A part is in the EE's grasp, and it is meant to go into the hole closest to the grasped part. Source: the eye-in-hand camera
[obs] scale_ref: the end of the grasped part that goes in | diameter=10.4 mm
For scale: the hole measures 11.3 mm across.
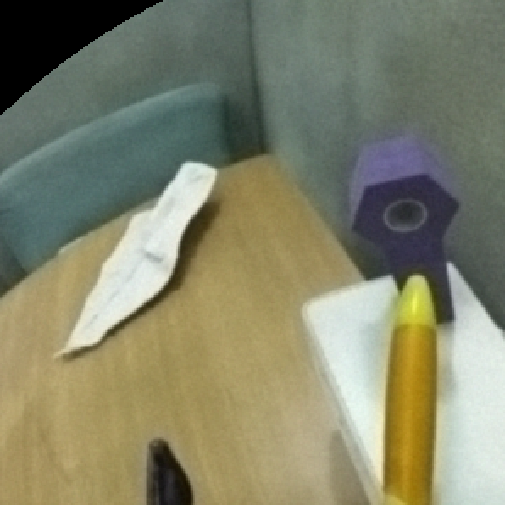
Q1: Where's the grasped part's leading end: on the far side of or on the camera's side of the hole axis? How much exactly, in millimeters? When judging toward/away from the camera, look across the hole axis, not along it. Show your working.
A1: Leading end at [417, 278], hole at [405, 215]
Gap along the axis ≈ 31.6 mm
Pushed straight in, it lands at [405, 214]
Its miss has a component of 1.0 px towards the camera
Scale that way ≈ 2.53 px/mm
Offset = 1.0 / 2.53 = 0.4 mm
Answer: Camera's side, 0.4 mm
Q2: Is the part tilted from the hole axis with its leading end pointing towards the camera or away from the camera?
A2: Towards
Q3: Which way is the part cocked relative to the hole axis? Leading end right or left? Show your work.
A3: Leading end at [417, 278]
50 mm back along its center line: [409, 466]
If it were straight, that would be at [446, 443]
The difference has a component of 42.5 px left
At about 4.62 px/mm, that's 42.5 / 4.62 = 9.2 mm
Its tail end leans asin(9.2 / 50) = 11° that way, so its leading end points right
Answer: Right
